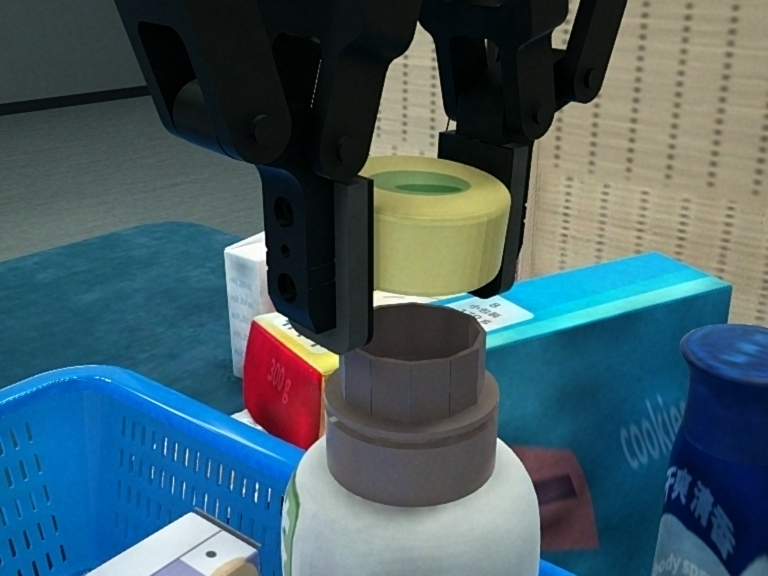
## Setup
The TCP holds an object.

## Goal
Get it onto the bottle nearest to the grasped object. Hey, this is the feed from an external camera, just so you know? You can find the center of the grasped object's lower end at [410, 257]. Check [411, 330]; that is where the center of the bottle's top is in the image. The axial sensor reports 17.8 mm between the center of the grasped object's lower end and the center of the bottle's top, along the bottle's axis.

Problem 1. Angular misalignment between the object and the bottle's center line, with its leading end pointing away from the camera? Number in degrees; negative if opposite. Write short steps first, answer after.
Leading end at [410, 257]
10 mm back along its center line: [415, 216]
If it were straight, that would be at [411, 215]
The difference has a component of 1.1 px toward the camera
At about 1.32 px/mm, that's 1.1 / 1.32 = 0.8 mm
Its upper end leans asin(0.8 / 10) = 5° that way, so its leading end points away from the camera
Answer: 5

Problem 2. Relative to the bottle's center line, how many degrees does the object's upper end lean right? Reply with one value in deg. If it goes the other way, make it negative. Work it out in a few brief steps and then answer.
Leading end at [410, 257]
10 mm back along its center line: [415, 216]
If it were straight, that would be at [411, 215]
The difference has a component of 4.0 px right
At about 4.53 px/mm, that's 4.0 / 4.53 = 0.9 mm
Its upper end leans asin(0.9 / 10) = 5° that way, so its leading end points left
Answer: 5
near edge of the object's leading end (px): [409, 298]
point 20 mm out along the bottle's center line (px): [412, 249]
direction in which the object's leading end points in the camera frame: [-0.08, 0.89, 0.45]
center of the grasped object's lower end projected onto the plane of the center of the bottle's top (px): [410, 329]
